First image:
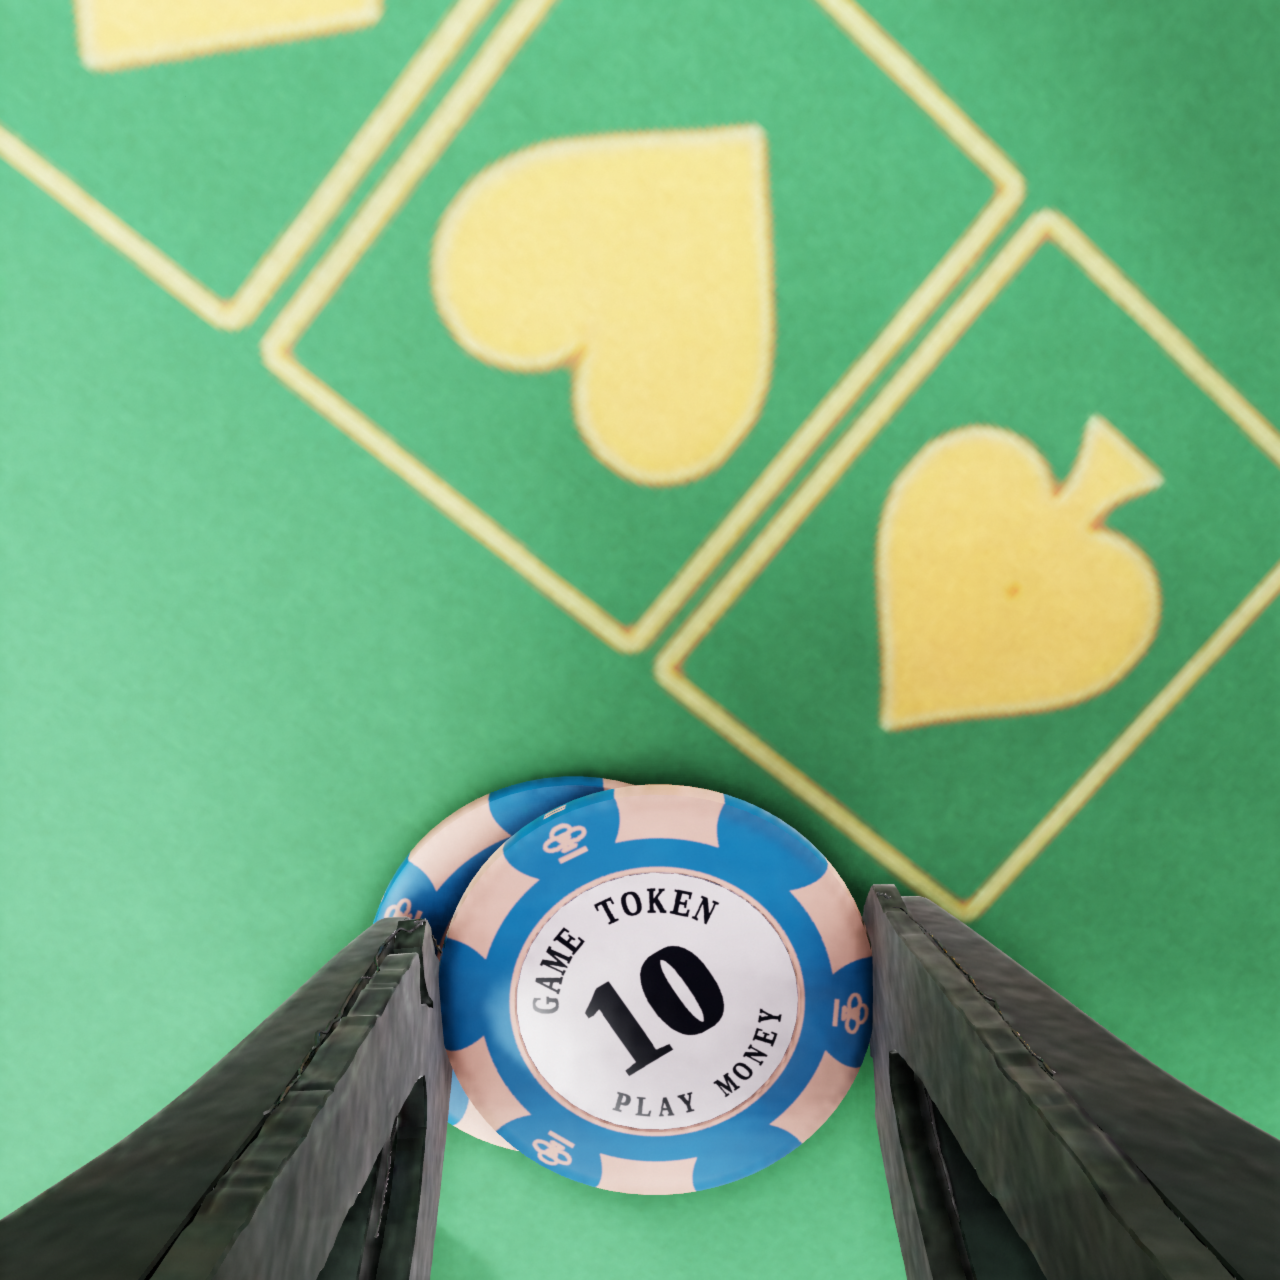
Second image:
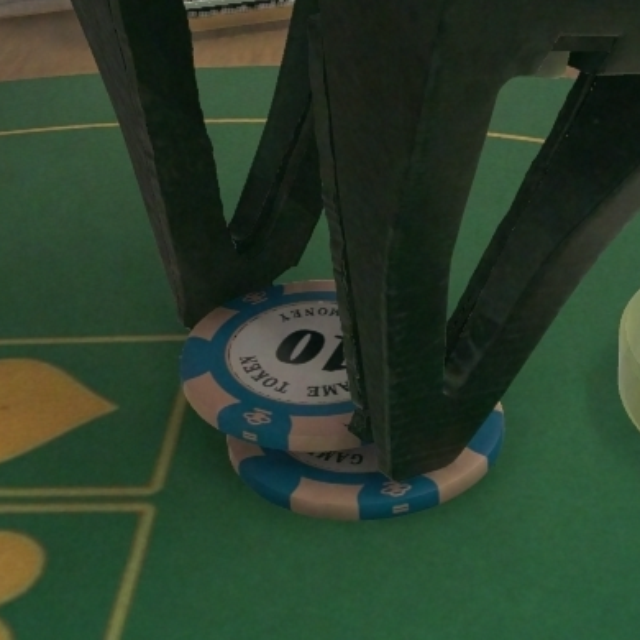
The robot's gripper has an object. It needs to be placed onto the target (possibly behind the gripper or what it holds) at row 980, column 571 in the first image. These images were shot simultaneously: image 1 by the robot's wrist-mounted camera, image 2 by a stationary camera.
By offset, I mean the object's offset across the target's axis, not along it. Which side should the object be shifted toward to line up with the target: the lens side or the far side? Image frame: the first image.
the far side

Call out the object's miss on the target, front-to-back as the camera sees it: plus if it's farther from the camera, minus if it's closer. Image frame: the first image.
-1.5 mm

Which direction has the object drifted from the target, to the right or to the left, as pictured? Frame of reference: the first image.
It has drifted to the right.

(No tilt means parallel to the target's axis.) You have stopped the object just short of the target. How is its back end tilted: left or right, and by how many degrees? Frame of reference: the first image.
Left, 4°
